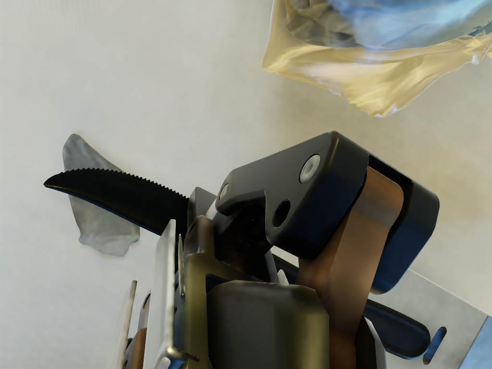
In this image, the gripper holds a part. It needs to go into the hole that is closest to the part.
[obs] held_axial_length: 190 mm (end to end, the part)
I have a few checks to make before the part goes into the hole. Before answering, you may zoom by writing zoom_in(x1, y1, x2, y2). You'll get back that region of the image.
zoom_in(350, 239, 480, 369)
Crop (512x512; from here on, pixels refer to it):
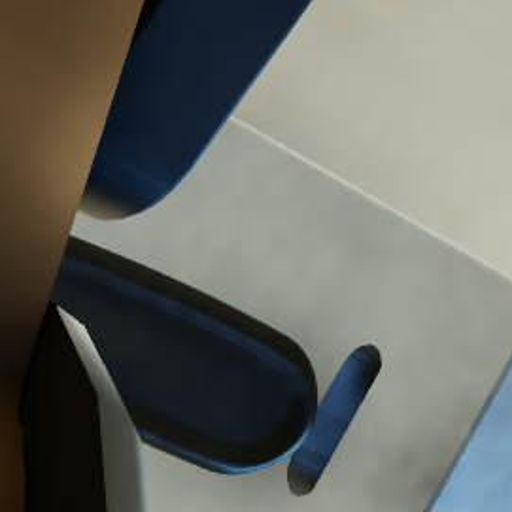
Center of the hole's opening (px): [331, 418]
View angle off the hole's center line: 45°
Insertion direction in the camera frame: [0.85, 0.45, 0.27]
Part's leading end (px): [304, 429]
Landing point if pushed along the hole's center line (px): [352, 452]
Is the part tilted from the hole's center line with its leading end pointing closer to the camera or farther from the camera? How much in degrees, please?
Closer, 1°
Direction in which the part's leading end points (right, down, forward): [0.85, 0.46, 0.25]
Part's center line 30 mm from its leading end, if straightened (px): [121, 341]
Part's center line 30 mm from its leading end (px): [120, 338]
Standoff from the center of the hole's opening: 8.3 mm
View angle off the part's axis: 46°
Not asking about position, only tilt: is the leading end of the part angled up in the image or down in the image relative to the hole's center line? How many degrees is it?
Down, 1°
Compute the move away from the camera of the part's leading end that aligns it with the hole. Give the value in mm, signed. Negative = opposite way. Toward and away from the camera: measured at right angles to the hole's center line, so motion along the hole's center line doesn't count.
4.9
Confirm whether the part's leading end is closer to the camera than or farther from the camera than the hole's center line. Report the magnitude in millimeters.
Closer, 4.9 mm
